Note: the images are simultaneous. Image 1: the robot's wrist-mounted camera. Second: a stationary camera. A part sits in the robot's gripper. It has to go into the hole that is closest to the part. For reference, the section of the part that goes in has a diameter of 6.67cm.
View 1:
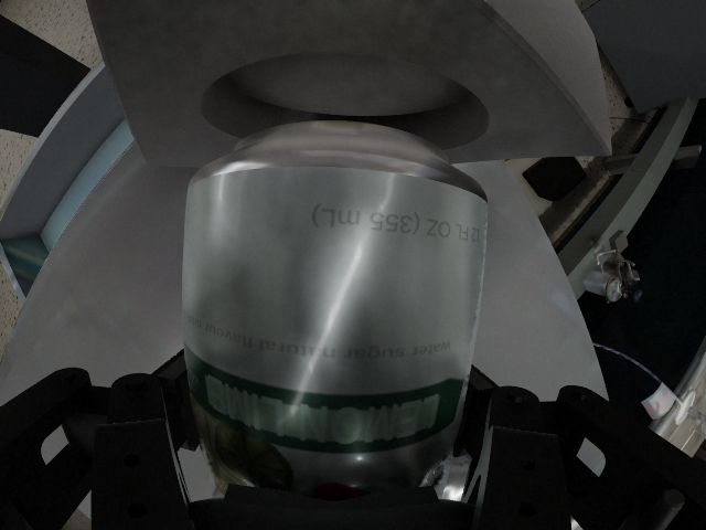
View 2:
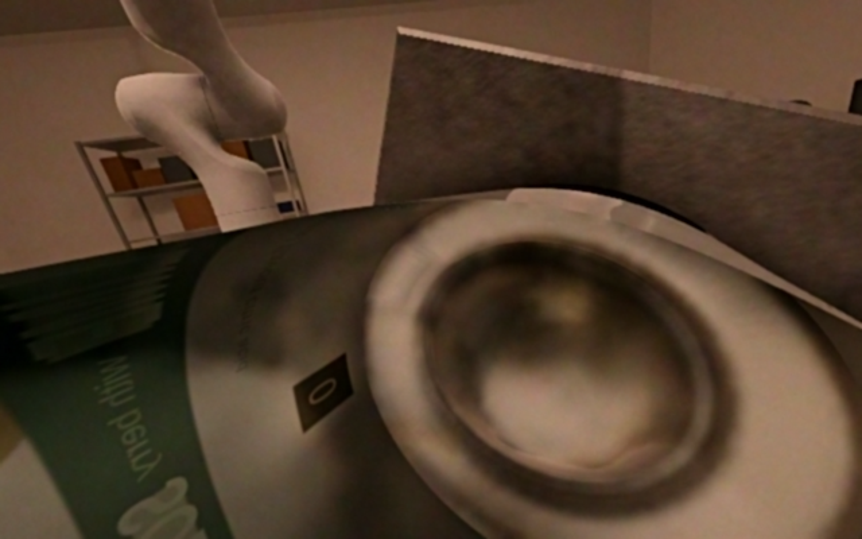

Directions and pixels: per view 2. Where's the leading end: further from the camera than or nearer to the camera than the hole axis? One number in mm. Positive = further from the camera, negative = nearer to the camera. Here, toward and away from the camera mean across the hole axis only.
-0.5

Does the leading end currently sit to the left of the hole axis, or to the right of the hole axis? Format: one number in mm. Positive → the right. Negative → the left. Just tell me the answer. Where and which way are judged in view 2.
-0.4

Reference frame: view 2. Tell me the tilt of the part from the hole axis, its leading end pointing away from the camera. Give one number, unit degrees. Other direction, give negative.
4.6

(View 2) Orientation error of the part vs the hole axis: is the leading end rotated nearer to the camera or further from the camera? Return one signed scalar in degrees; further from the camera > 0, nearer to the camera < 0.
4.6

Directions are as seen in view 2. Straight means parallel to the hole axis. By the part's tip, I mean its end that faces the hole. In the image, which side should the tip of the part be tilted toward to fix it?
Left

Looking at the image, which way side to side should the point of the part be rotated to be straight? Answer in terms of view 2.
Left
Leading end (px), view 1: (340, 158)
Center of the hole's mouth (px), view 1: (343, 123)
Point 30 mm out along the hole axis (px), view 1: (335, 247)
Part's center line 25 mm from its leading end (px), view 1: (333, 265)
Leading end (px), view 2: (531, 370)
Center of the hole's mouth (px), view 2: (541, 347)
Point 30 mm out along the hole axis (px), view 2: (496, 473)
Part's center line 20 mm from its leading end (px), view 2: (495, 451)
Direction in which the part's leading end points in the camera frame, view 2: [0.53, -0.24, 0.81]
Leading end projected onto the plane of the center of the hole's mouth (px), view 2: (540, 344)
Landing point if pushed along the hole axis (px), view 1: (342, 122)

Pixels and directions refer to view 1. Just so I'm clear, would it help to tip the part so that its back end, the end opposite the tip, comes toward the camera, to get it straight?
No
